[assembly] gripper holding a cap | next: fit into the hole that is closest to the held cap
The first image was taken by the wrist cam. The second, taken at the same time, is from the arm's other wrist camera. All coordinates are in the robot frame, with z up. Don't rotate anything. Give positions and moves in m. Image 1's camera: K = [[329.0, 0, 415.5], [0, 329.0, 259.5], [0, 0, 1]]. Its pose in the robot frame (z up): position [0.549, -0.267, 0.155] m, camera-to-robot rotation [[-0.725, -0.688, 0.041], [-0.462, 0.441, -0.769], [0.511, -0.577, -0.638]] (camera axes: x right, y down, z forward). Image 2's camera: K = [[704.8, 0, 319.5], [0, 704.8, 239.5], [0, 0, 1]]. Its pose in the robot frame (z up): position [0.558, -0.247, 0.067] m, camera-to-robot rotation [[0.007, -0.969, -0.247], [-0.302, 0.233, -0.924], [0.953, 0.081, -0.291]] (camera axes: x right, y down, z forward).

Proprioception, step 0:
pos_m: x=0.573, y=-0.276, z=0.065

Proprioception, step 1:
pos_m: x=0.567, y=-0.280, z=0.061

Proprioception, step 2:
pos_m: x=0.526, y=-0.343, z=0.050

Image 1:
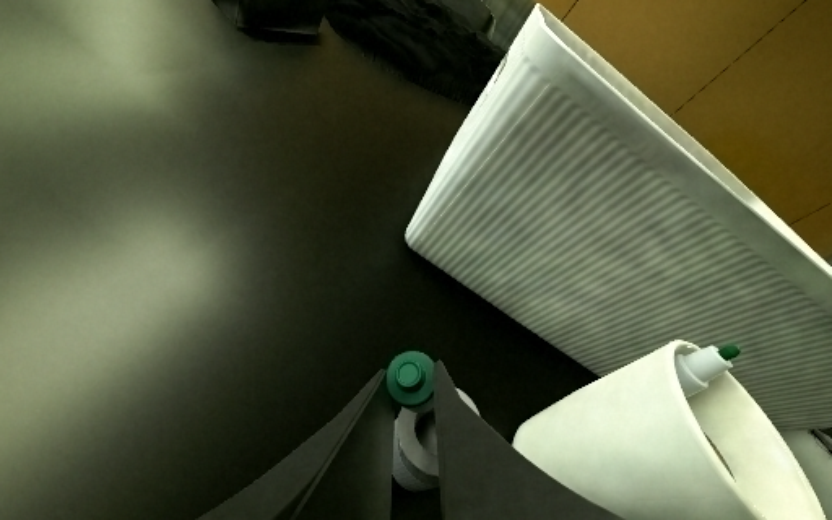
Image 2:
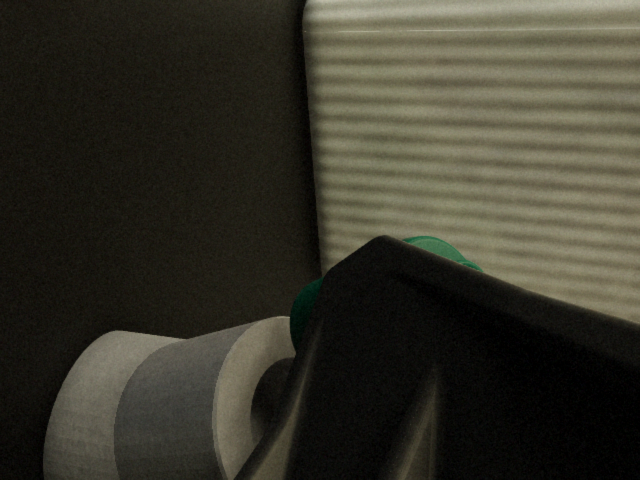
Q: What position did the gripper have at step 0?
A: x=0.573, y=-0.276, z=0.065
